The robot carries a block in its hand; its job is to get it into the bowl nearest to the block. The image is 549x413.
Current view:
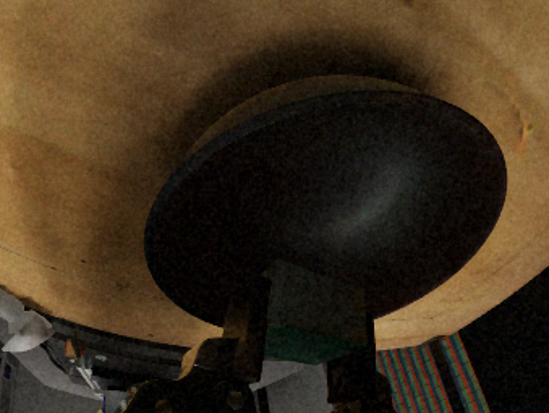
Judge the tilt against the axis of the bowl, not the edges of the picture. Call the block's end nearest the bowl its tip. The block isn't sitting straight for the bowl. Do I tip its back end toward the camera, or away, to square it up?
Away

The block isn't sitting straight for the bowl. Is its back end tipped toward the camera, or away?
Toward

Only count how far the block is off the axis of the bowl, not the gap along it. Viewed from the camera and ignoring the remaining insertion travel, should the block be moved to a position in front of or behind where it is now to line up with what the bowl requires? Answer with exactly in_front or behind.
behind

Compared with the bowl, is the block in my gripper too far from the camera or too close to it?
It's too close to the camera.

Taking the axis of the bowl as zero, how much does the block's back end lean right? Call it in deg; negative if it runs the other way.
-14

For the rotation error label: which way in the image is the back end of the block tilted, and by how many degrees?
Left, 14°

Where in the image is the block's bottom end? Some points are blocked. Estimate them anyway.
(300, 291)

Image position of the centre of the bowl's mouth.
(342, 269)

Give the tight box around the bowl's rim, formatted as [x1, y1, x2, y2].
[151, 104, 500, 335]

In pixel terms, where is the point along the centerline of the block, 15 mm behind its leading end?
(297, 324)

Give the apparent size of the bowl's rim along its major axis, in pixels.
359 px

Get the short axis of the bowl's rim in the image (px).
213 px

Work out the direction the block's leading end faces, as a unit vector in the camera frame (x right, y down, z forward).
[0.04, -0.65, 0.76]

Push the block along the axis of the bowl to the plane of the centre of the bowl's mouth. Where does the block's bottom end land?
(296, 274)
